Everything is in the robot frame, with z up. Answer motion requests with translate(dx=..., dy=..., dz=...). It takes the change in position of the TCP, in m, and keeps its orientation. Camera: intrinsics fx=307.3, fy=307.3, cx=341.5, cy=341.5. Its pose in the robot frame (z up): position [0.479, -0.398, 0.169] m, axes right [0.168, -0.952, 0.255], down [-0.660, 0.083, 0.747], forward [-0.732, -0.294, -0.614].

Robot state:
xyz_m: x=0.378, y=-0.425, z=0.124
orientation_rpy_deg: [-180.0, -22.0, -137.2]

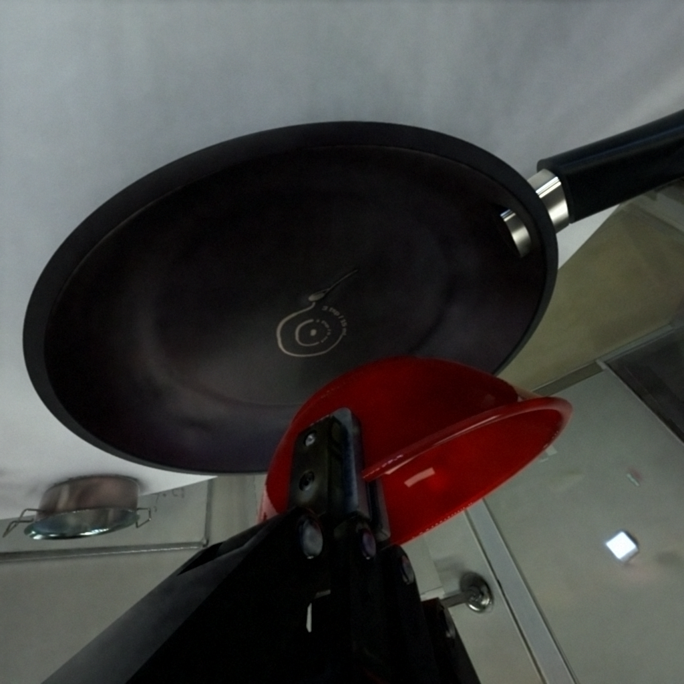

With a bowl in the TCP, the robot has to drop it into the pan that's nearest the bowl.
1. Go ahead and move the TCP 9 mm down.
translate(dx=0.000, dy=0.000, dz=-0.009)
